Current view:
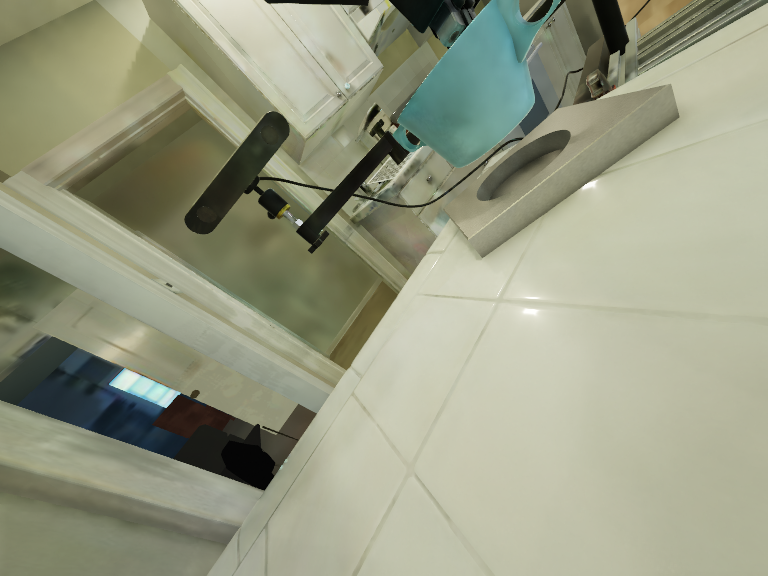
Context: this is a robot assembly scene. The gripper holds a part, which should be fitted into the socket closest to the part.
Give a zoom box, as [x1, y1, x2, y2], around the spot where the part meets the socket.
[370, 20, 620, 270]
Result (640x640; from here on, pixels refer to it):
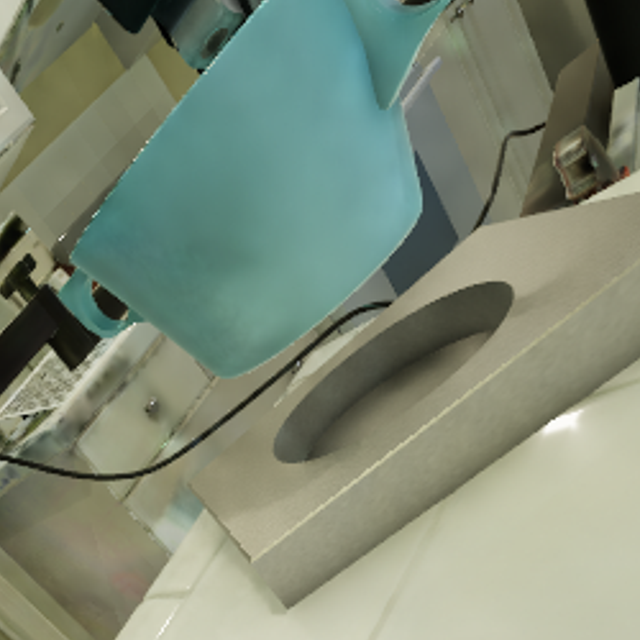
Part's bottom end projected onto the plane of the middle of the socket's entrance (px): (365, 388)
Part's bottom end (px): (312, 301)

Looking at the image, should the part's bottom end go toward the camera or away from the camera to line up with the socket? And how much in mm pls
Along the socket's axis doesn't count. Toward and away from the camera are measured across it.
Can't tell exactly from this view: probably between 4.0 mm toward and 7.0 mm away. A closer look or another angle would help.
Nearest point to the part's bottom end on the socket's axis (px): (325, 289)
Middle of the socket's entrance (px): (377, 377)

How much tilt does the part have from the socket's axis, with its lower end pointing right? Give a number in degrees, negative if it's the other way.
+0.1
